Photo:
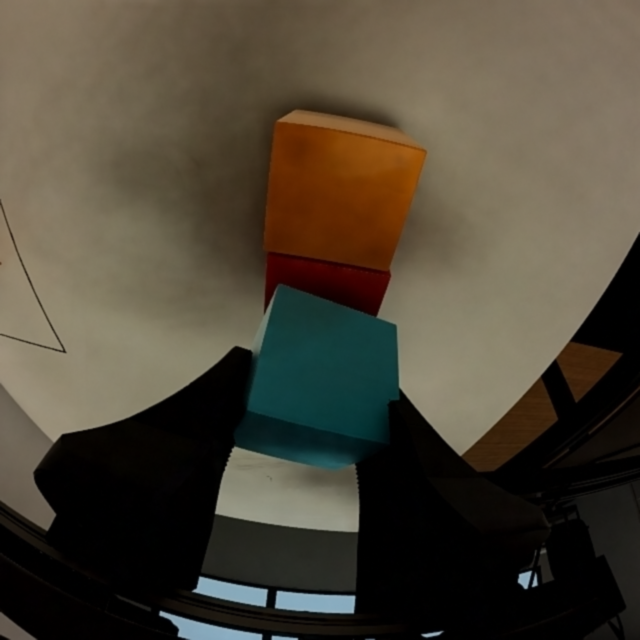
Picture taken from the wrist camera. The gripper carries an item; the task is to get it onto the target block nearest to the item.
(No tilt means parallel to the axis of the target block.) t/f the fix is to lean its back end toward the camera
true

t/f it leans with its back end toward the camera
false

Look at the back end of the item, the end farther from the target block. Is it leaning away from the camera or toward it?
Away

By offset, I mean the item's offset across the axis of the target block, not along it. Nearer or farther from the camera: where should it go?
nearer

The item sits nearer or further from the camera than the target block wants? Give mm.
Further, 6.3 mm.

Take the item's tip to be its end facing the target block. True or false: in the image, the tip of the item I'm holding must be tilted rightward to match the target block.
False

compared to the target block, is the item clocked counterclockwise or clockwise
clockwise

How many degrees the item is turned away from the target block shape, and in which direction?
14° clockwise

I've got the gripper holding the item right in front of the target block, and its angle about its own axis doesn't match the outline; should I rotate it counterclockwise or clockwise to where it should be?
Rotate it 14° counterclockwise.

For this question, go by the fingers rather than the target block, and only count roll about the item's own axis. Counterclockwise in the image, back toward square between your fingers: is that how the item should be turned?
Yes

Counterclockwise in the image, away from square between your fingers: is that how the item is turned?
No
